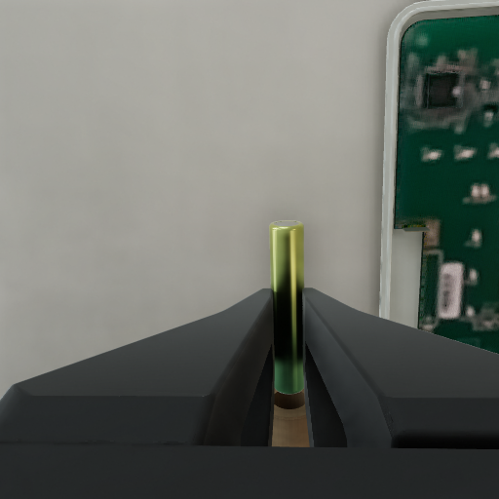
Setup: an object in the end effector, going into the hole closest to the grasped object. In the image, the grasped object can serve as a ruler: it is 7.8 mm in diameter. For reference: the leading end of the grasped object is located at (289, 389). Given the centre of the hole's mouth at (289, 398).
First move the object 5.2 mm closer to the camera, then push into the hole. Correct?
No. That move goes the wrong way. Move the object 5.2 mm farther from the camera. Then guide it straight in.
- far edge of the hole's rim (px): (289, 388)
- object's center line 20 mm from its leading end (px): (287, 313)
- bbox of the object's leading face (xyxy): [273, 380, 305, 398]
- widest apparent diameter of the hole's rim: 35 px
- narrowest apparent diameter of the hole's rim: 20 px
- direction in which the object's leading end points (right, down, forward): [0.04, 0.97, 0.26]
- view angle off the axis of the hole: 56°
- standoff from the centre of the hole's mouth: 6.2 mm
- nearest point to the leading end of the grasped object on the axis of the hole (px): (288, 377)
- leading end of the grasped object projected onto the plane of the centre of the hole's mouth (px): (289, 411)
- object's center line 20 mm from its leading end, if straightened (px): (286, 314)
